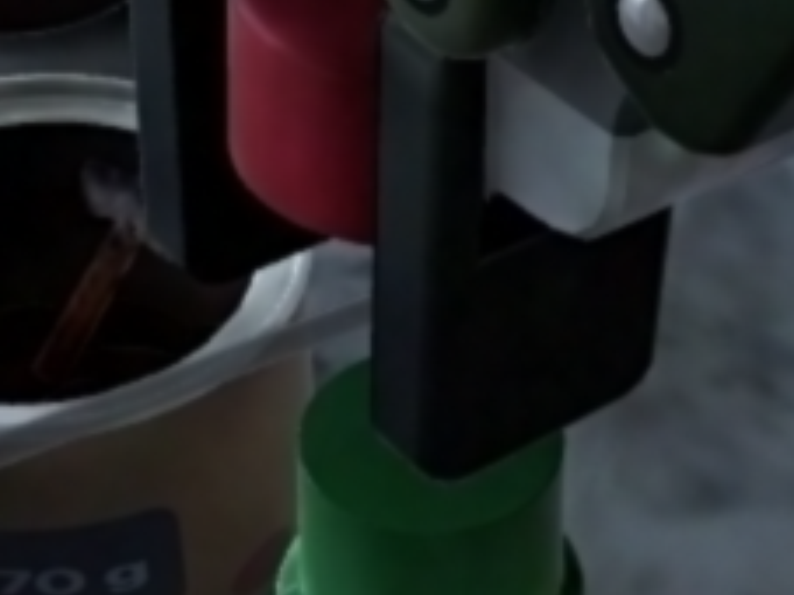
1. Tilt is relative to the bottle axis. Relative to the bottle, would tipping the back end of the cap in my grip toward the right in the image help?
No
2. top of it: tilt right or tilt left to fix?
left
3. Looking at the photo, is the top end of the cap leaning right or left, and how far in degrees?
Right, 3°
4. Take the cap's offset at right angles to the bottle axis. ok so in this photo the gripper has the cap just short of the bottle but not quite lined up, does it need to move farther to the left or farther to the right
farther to the right
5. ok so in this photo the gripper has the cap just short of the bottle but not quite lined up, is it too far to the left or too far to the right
too far to the left
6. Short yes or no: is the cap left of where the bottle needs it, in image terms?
Yes
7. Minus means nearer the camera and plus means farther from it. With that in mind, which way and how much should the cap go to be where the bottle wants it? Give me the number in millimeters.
-2.1 mm
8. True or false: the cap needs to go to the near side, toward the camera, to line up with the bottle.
True
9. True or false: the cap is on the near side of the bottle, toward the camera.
False
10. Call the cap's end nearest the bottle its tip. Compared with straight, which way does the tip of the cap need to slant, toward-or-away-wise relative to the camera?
Away from the camera
